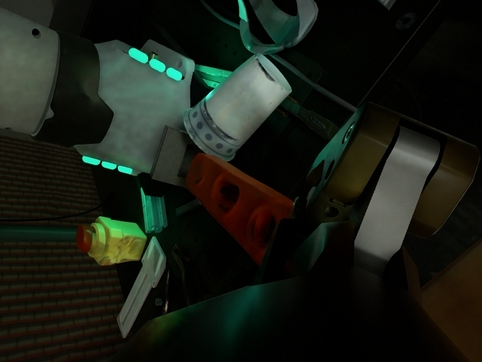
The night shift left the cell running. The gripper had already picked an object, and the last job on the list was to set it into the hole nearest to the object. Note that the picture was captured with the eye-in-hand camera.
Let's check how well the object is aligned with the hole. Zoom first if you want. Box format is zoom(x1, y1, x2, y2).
zoom(150, 120, 270, 240)
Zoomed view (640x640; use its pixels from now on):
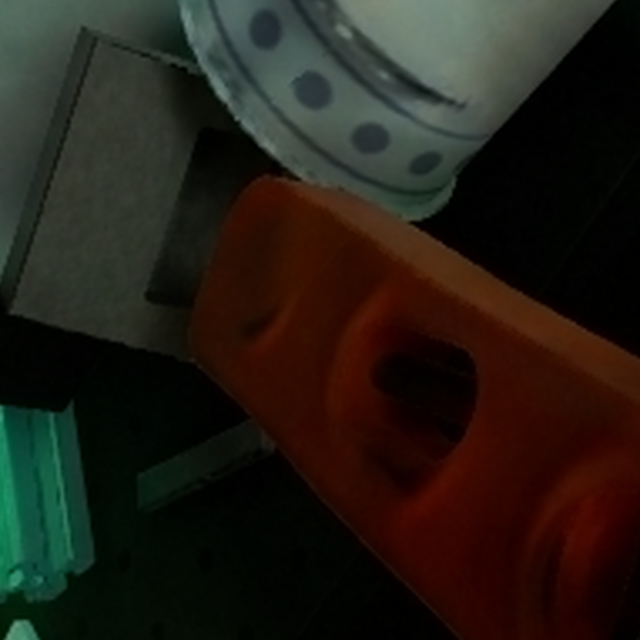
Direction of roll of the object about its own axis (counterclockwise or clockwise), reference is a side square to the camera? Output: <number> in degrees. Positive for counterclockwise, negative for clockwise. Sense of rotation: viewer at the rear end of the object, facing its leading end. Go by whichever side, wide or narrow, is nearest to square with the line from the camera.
+20
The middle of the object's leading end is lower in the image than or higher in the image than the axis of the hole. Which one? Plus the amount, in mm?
0 mm
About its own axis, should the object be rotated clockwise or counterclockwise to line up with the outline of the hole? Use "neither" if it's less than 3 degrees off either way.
neither
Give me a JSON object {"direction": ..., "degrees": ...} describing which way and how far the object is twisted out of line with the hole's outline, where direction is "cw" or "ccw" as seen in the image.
{"direction": "cw", "degrees": 2}
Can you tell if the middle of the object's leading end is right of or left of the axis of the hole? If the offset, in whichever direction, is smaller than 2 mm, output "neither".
neither
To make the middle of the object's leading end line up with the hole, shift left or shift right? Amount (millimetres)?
0 mm
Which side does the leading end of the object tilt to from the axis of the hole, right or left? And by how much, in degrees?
10 degrees left
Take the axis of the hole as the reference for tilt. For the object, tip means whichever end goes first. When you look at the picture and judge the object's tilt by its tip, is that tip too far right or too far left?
The tip is too far left.
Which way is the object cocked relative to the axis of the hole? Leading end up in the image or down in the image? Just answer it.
up
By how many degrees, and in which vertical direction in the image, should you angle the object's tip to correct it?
6° down
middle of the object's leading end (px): (253, 261)
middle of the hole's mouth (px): (217, 223)
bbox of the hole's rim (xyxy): [146, 129, 288, 312]
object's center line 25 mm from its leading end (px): (308, 304)
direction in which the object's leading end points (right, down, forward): [-0.49, -0.33, 0.80]
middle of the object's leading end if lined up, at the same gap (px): (254, 262)
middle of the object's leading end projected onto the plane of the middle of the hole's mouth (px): (217, 222)
